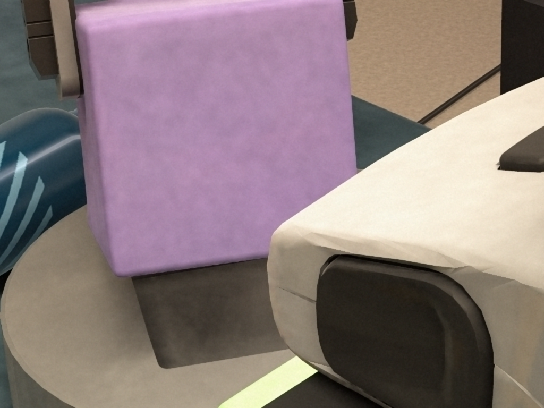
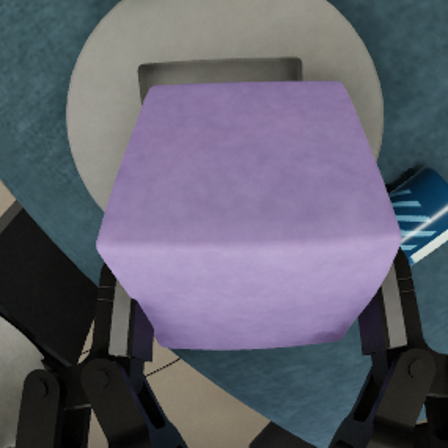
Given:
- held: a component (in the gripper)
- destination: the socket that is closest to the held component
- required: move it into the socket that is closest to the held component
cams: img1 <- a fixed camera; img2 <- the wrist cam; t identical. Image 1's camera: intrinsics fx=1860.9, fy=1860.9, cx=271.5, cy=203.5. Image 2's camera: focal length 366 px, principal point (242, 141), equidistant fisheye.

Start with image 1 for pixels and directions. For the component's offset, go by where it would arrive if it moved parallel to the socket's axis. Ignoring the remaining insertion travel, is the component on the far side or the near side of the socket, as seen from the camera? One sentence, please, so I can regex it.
It is on the near side.
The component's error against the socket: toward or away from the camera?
Toward
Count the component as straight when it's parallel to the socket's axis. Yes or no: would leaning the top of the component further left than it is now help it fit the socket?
no
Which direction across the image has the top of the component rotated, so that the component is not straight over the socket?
Left
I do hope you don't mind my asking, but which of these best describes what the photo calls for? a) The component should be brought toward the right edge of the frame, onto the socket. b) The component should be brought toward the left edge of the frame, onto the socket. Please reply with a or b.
a
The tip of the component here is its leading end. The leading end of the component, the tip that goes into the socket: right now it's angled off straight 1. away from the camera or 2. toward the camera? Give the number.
2
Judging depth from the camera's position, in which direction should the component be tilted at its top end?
Toward the camera's position
